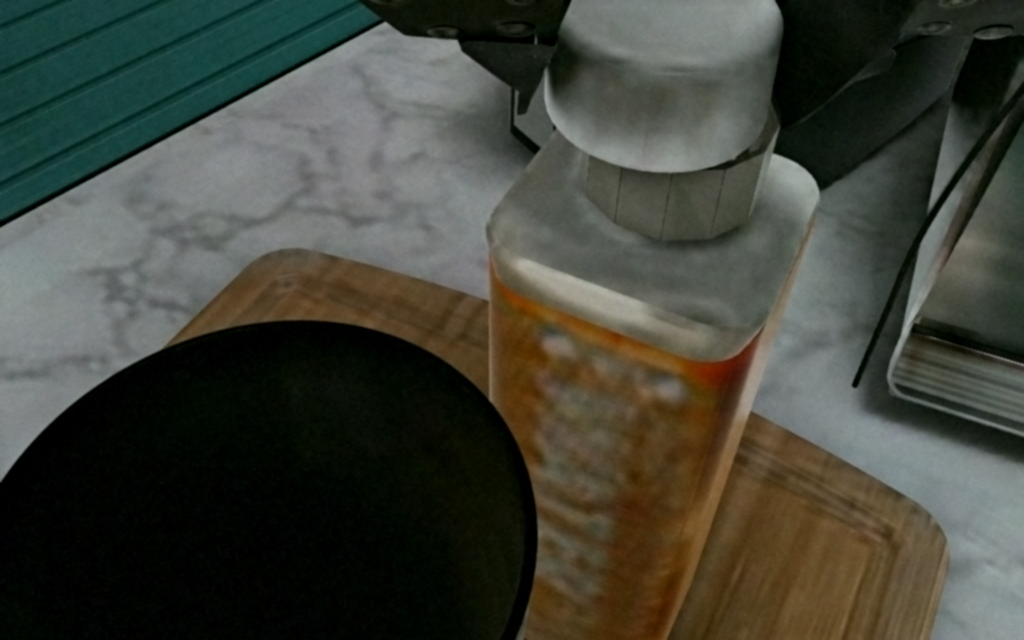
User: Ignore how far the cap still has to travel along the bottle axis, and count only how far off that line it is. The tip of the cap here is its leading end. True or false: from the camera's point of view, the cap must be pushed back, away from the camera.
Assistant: True
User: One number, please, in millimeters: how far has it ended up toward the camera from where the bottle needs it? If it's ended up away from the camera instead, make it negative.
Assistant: +2 mm
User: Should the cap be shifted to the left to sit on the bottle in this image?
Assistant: No
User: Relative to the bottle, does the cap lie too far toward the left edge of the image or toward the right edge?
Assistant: It lies too far toward the left edge.
